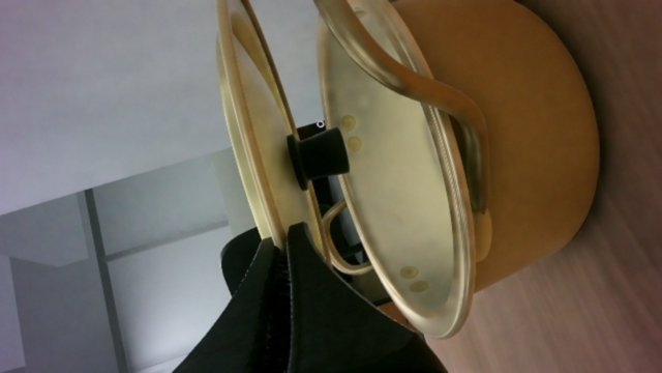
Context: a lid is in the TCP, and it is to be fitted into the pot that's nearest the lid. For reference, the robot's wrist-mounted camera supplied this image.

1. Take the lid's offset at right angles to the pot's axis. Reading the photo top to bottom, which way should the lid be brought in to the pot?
Toward the bottom
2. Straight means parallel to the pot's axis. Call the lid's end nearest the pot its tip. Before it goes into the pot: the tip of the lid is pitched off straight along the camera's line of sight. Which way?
Toward the lens
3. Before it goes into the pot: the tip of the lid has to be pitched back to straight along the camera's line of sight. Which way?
Away from the lens
